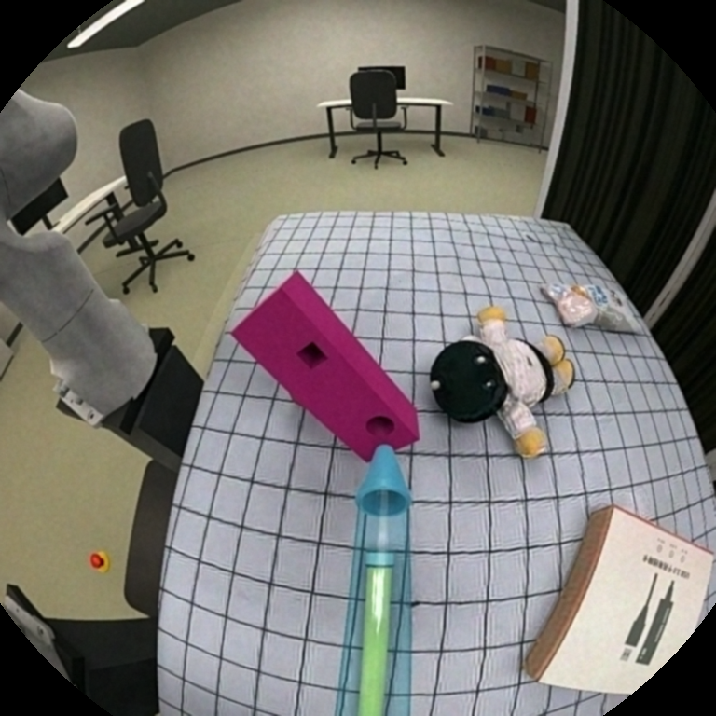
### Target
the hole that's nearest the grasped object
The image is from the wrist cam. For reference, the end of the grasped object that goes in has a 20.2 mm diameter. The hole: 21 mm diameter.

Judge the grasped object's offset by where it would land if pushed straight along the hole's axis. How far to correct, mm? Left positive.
3.4 mm
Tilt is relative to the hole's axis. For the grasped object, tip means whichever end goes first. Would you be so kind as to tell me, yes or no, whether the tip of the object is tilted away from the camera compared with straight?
Yes
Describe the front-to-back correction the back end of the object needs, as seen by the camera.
Leaning away from the camera
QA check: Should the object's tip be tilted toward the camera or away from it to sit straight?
The tip should be tilted 5° toward the camera.
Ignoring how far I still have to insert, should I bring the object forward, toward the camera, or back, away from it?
I should bring it forward.
